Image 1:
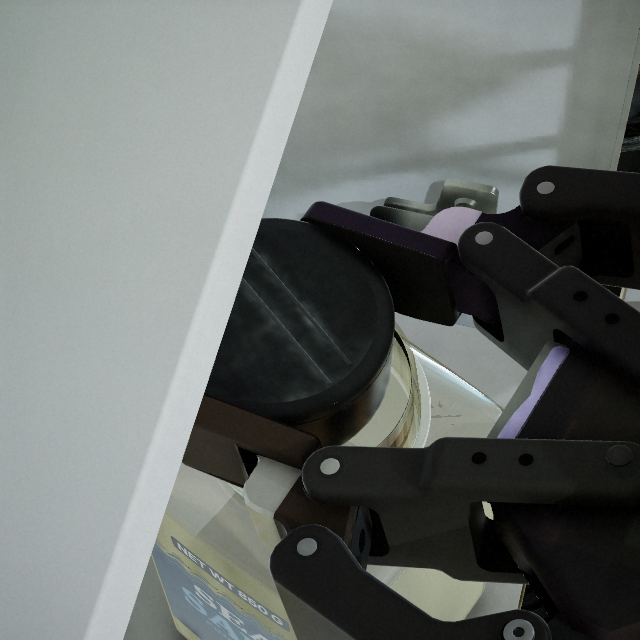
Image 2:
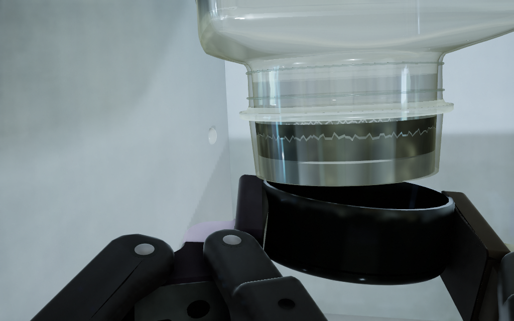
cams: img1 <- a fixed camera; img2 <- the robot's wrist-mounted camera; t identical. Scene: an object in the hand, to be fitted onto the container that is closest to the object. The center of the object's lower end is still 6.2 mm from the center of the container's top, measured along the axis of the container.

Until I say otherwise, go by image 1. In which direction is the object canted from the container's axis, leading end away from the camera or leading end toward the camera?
Toward
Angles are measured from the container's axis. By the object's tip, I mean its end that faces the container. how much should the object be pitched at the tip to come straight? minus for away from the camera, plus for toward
-7°
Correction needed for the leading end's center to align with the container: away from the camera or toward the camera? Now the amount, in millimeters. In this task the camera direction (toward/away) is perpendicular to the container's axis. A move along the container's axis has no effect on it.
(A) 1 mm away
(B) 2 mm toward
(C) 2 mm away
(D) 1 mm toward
B
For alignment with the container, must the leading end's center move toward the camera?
Yes
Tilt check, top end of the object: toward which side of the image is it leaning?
Right
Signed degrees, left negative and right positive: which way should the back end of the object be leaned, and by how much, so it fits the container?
-4°
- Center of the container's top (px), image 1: [311, 377]
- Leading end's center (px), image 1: [270, 362]
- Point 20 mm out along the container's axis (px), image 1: [308, 336]
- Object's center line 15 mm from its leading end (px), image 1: [269, 324]
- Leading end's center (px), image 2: [355, 187]
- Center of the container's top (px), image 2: [345, 170]
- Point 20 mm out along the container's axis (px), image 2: [347, 242]
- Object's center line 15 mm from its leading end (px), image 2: [349, 237]
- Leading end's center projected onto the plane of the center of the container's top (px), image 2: [354, 165]
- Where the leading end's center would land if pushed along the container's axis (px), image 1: [272, 374]
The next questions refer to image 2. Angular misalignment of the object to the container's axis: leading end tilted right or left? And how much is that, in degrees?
Right, 8°
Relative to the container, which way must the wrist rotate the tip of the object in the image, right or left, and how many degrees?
Left, 8 degrees
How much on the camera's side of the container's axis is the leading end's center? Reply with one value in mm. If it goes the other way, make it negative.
-9
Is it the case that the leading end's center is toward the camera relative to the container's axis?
No
